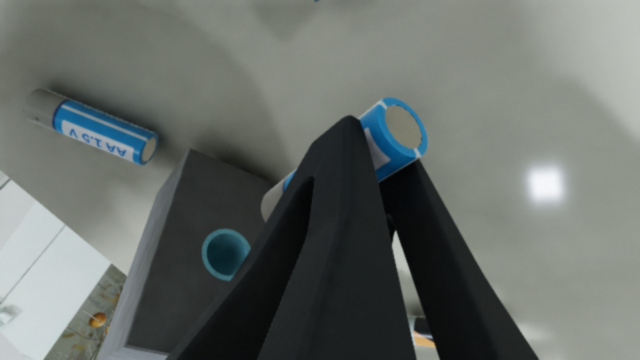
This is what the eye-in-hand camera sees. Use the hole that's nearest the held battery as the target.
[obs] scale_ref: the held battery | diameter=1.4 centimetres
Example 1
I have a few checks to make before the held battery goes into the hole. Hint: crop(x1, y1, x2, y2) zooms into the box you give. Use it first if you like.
crop(130, 50, 440, 360)
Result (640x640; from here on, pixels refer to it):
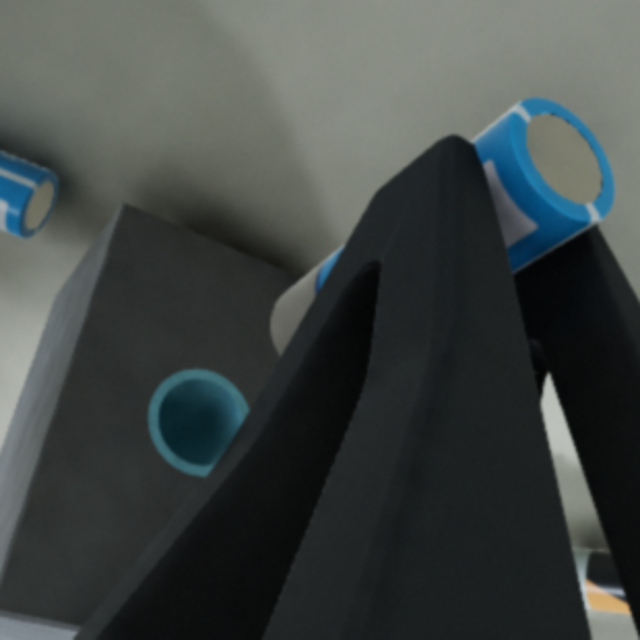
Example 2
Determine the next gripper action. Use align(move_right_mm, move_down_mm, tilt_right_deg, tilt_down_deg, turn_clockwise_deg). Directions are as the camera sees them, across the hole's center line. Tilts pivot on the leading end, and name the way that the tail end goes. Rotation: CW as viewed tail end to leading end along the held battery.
align(-1.0, 1.9, 0, 0, 0)
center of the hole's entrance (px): (201,421)
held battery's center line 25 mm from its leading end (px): (415,263)
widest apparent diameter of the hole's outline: 89 px
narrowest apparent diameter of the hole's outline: 81 px
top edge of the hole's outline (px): (206,379)
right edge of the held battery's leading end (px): (352,349)
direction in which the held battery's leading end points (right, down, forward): [-0.56, 0.41, 0.72]
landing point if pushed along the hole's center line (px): (208,411)
